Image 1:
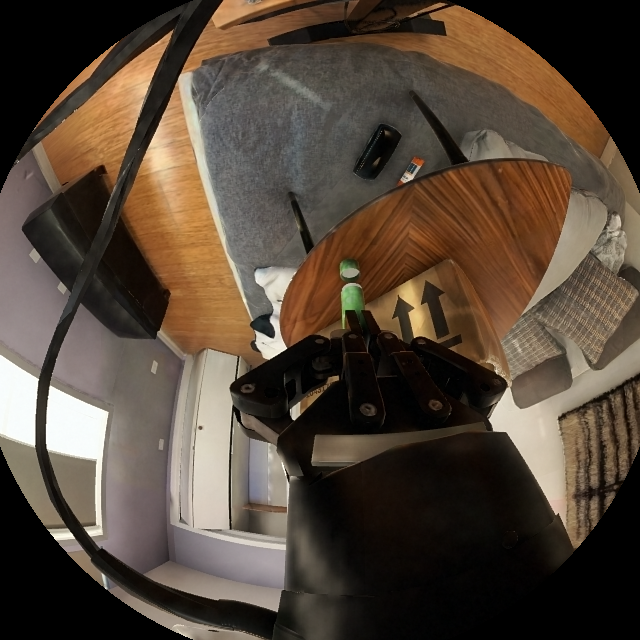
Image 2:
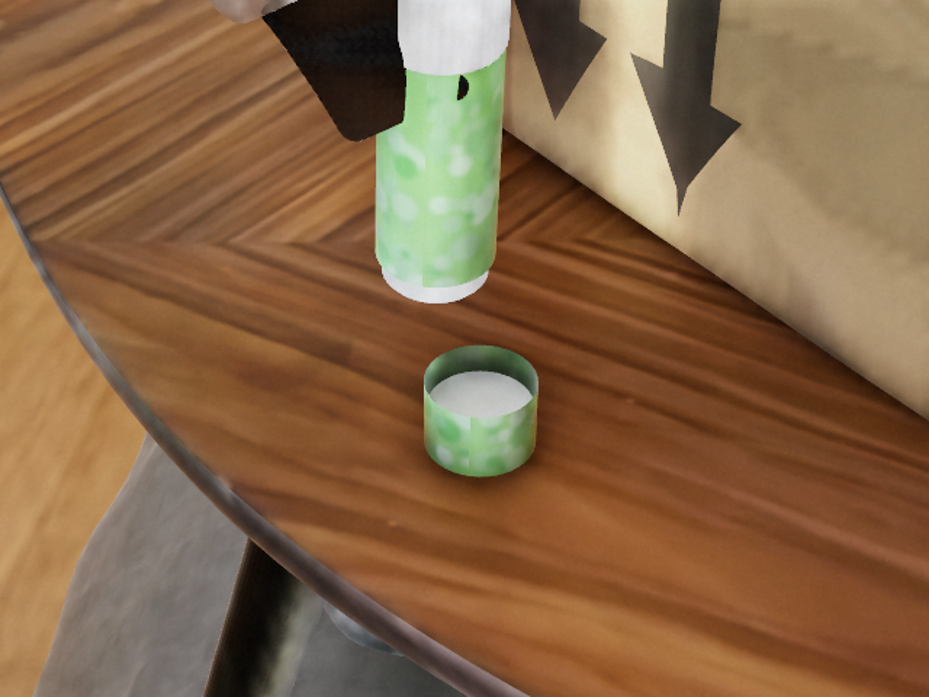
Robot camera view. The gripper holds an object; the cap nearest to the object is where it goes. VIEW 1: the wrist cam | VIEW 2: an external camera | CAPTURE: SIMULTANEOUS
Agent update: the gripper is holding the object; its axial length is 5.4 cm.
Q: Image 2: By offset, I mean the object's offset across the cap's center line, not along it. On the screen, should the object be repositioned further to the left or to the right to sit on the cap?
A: It should be repositioned further to the right.
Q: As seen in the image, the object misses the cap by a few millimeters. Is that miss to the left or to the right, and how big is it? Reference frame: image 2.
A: To the left, 7.5 mm
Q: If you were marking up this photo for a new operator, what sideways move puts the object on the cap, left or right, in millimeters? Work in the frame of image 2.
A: Right, 7.5 mm
